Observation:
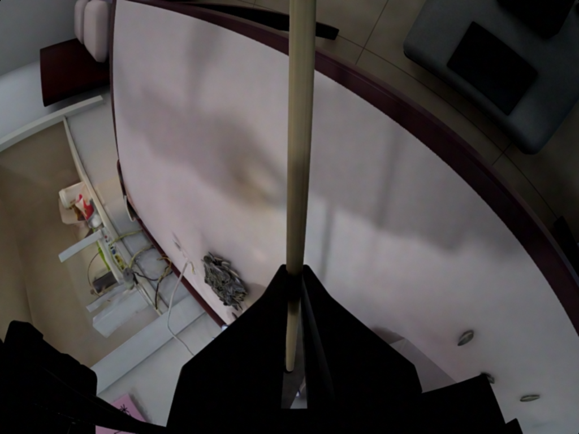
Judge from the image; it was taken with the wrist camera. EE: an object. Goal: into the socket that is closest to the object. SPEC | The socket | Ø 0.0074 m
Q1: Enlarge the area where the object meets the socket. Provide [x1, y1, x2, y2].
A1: [230, 320, 330, 420]
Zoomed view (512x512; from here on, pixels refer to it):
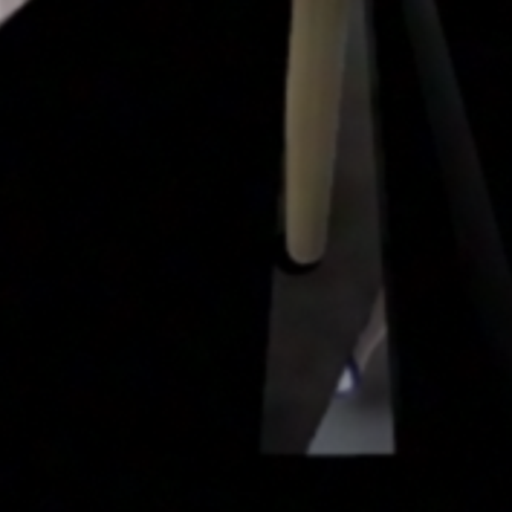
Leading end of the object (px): (305, 249)
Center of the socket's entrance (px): (296, 251)
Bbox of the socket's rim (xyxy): [273, 230, 319, 272]
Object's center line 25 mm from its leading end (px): (309, 184)
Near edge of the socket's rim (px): (289, 271)
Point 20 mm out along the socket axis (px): (307, 216)
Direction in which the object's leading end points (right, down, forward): [-0.02, 0.84, 0.55]
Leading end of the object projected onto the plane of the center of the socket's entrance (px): (299, 269)
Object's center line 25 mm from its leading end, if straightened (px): (321, 200)

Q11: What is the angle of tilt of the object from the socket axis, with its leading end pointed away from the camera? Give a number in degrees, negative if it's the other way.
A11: -4

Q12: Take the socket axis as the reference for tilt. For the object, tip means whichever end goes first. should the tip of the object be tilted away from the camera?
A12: yes

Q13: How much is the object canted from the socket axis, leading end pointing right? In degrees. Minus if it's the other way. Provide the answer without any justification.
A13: 5

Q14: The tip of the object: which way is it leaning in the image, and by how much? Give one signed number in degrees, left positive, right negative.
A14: -5°

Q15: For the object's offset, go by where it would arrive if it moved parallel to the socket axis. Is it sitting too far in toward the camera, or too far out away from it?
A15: Too far in toward the camera

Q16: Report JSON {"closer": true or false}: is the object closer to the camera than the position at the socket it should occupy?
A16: {"closer": true}

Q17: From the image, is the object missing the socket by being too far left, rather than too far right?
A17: No

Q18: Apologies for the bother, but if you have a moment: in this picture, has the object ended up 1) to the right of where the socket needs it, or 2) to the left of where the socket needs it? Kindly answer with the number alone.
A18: 1
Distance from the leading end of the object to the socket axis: 3.2 mm
